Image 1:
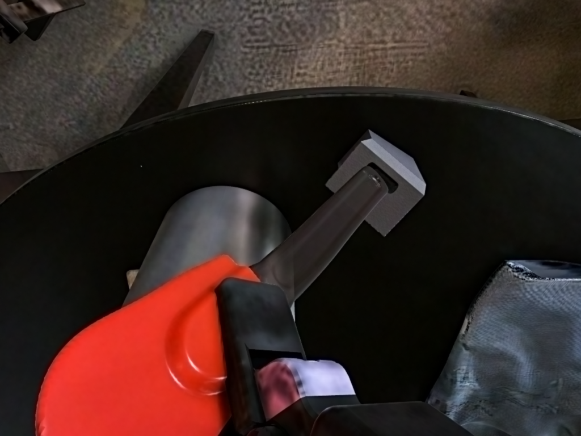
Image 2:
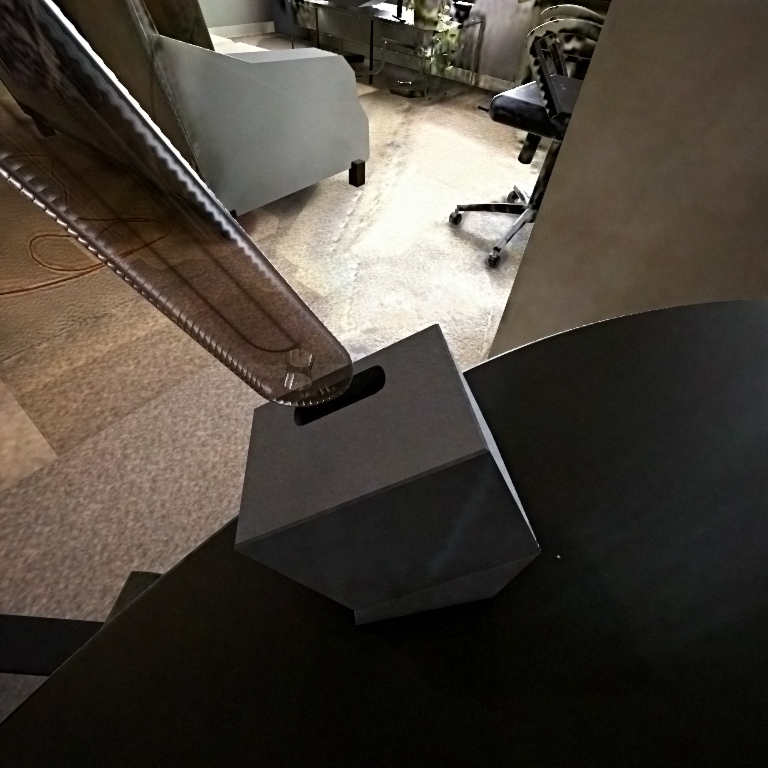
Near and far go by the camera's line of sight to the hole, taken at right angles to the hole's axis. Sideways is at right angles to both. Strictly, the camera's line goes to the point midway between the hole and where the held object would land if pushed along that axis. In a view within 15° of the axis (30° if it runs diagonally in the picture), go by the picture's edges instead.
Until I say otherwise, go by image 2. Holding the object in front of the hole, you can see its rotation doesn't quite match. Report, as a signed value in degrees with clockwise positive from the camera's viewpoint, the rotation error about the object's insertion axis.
+9 degrees

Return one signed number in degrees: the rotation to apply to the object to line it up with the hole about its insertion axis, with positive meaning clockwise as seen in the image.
-9

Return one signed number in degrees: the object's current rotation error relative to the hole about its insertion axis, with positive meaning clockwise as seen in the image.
9

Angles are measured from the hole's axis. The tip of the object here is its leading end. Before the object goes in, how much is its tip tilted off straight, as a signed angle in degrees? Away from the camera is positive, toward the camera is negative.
+5°

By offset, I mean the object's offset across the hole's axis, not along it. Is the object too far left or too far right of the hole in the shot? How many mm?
Left, 2.2 mm

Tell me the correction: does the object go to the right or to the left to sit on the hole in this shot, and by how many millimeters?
To the right, 2.2 millimeters

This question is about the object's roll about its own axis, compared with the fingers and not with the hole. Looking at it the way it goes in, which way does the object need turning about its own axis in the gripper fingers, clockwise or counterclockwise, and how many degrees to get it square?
5° counterclockwise
